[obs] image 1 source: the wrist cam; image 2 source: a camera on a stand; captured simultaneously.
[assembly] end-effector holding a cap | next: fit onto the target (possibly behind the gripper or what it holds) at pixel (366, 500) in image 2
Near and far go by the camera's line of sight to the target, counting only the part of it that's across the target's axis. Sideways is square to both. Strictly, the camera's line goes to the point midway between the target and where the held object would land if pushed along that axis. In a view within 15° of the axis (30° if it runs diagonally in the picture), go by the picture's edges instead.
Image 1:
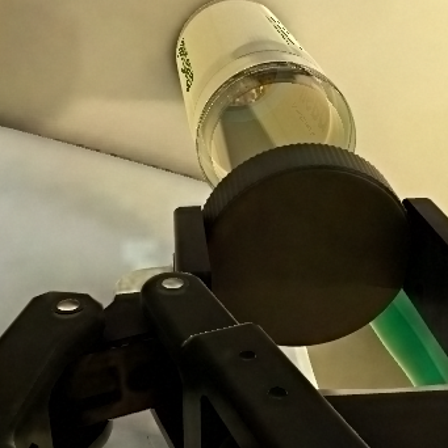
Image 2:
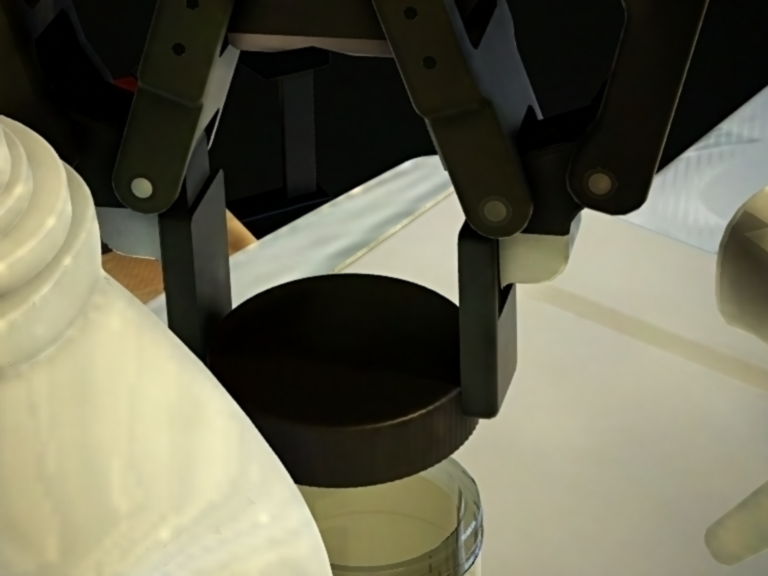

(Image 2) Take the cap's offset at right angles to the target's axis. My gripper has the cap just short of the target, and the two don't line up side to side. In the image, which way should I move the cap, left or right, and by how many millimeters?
Right, 3.4 mm
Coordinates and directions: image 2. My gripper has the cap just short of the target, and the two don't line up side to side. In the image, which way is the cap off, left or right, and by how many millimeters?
Left, 3.4 mm
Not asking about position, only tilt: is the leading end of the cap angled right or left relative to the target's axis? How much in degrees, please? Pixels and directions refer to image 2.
1° right
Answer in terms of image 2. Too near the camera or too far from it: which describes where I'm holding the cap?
Too near the camera.
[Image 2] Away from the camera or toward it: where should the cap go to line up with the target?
Away from it
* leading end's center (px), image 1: [297, 236]
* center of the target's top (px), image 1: [278, 148]
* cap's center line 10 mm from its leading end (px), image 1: [305, 257]
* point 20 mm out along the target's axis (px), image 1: [293, 178]
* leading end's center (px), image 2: [345, 404]
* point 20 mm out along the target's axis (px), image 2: [363, 417]
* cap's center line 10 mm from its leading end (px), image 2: [343, 360]
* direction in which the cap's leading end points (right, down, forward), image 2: [0.03, 0.83, 0.55]
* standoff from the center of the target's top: 30.9 mm
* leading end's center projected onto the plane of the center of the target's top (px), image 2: [349, 534]
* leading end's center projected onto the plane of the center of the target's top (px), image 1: [274, 183]
